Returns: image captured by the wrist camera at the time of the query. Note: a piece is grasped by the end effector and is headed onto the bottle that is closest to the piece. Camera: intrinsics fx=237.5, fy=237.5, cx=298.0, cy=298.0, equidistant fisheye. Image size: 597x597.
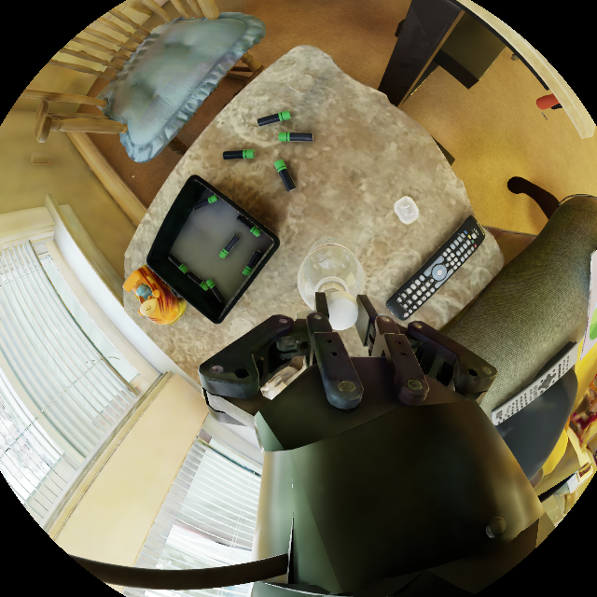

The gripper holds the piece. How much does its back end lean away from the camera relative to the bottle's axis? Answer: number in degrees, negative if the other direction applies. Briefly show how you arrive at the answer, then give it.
If it were straight, the piece would be seen about 22° from end-on
It's seen about 27° from end-on
Its back end leans 27 - 22 = 5° further from the camera, so its leading end points nearer to the camera
=> +5
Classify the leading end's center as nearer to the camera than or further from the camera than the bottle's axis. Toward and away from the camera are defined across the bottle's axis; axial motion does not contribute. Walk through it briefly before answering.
Leading end at (339,307), bottle at (332,299)
Gap along the axis ≈ 5.2 mm
Pushed straight on, it lands at (338,305)
Its miss has a component of 6.2 px further from the camera
Scale that way ≈ 1.25 px/mm
Offset = 6.2 / 1.25 = 5.0 mm
=> further
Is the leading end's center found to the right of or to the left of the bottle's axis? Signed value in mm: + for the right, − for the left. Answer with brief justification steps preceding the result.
Leading end at (339,307), bottle at (332,299)
Gap along the axis ≈ 5.2 mm
Pushed straight on, it lands at (338,305)
Its miss has a component of 6.2 px to the right
Scale that way ≈ 1.33 px/mm
Offset = 6.2 / 1.33 = 4.7 mm
=> +4.7
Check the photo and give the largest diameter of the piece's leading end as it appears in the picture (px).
37 px
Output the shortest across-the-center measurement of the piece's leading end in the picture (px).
33 px
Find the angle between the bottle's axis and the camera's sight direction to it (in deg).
20°
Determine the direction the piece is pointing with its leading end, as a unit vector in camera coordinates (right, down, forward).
[0.02, -0.39, 0.92]
